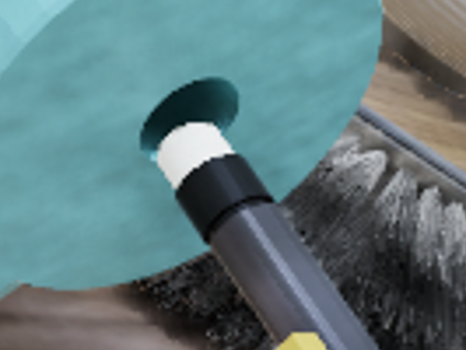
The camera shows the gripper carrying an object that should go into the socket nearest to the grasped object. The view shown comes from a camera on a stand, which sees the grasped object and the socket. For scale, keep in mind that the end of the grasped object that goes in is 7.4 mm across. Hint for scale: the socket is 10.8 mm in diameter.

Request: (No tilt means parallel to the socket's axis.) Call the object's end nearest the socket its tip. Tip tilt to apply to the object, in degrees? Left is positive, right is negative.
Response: +5°
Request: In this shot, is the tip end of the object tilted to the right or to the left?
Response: It's tilted to the right.
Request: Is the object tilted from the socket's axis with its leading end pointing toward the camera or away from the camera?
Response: Toward
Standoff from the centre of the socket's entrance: 3.0 mm
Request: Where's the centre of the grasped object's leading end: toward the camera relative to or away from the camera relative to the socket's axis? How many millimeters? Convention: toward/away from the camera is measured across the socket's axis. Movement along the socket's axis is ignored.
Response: Toward, 2.7 mm
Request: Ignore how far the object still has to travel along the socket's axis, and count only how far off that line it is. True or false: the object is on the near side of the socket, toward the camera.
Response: True
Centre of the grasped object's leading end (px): (183, 140)
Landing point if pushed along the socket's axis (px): (165, 119)
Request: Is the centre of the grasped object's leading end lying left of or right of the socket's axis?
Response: Left
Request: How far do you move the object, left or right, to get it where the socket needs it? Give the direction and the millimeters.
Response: 1.7 mm right
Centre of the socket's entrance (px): (190, 121)
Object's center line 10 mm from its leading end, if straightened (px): (246, 213)
